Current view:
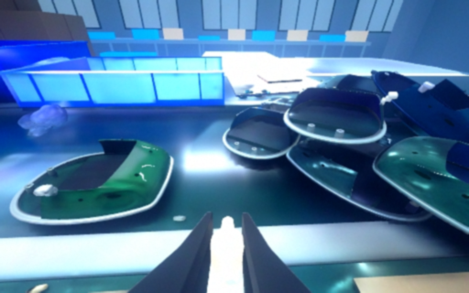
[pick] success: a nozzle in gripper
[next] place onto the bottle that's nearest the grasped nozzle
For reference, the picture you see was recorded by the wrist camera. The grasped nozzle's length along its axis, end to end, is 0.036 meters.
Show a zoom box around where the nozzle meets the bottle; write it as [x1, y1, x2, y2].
[200, 183, 310, 293]
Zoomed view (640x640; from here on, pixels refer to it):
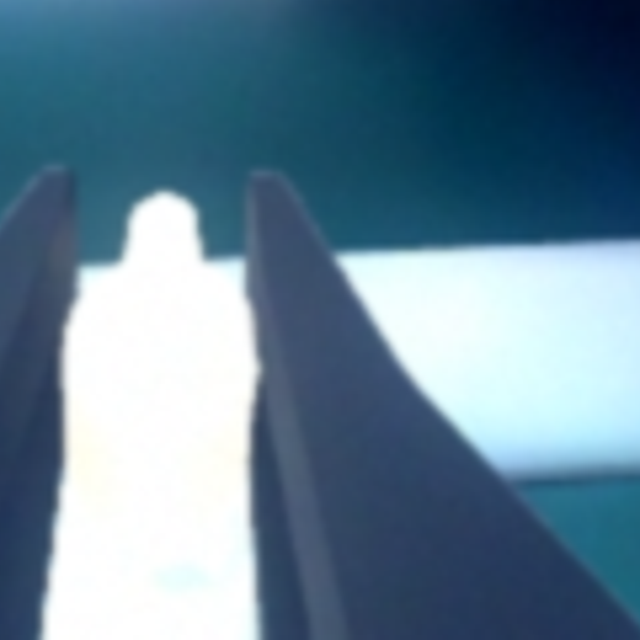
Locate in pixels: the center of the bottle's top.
[181, 534]
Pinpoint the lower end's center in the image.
[159, 446]
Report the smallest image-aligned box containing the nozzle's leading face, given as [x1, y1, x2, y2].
[66, 354, 252, 552]
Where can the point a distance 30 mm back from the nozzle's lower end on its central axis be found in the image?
[153, 257]
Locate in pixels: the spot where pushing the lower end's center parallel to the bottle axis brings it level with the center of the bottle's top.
[160, 511]
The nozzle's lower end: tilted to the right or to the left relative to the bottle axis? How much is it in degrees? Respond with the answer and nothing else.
0°
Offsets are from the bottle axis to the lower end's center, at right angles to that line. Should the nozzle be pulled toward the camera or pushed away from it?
pulled
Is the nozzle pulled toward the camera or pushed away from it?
pushed
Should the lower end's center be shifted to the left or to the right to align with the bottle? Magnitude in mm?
right, 1.9 mm
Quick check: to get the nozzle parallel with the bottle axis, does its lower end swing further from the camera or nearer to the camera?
nearer
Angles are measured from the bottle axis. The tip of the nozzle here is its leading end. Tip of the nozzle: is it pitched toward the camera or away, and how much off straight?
Away, 3°
